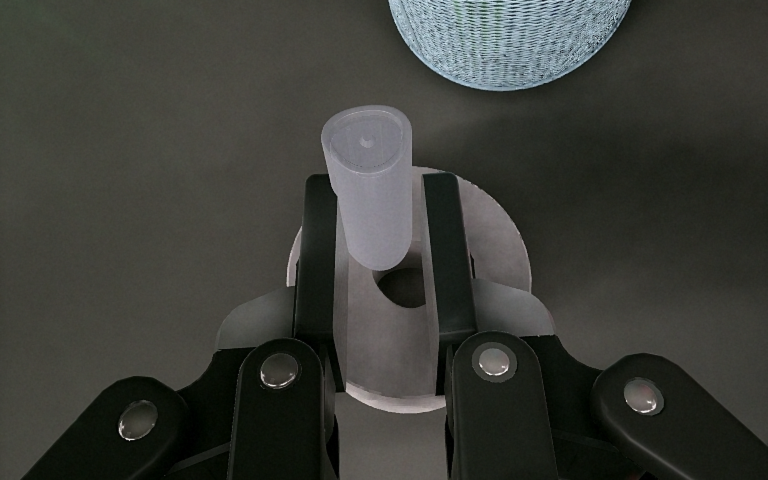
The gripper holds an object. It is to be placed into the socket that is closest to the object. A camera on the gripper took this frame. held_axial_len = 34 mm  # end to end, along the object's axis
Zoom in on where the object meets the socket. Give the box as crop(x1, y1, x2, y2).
crop(200, 130, 490, 420)
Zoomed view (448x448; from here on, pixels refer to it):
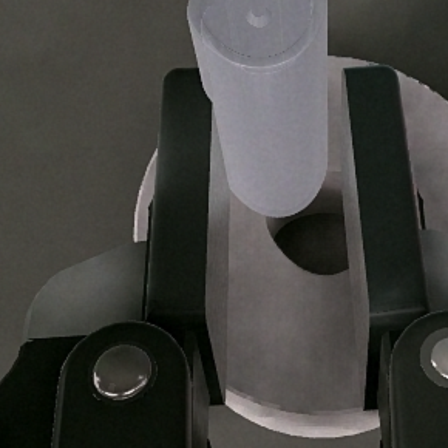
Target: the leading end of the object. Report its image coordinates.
[276, 168]
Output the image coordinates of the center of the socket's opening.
[321, 219]
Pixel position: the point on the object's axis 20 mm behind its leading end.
[266, 86]
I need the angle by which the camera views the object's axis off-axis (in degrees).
31
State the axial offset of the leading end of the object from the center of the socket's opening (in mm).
16
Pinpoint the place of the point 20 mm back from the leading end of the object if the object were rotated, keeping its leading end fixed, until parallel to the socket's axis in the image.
[269, 106]
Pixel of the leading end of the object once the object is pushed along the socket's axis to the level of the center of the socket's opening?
[279, 207]
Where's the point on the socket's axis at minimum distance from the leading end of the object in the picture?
[323, 182]
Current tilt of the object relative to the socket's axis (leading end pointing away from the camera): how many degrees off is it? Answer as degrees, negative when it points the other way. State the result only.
-8
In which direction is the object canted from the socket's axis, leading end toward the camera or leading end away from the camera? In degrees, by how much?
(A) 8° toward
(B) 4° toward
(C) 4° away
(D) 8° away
A
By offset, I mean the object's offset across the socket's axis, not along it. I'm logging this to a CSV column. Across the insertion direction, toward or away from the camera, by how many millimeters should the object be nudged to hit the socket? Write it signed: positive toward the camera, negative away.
2
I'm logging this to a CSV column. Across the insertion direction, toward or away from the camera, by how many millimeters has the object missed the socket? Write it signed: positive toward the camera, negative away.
-2
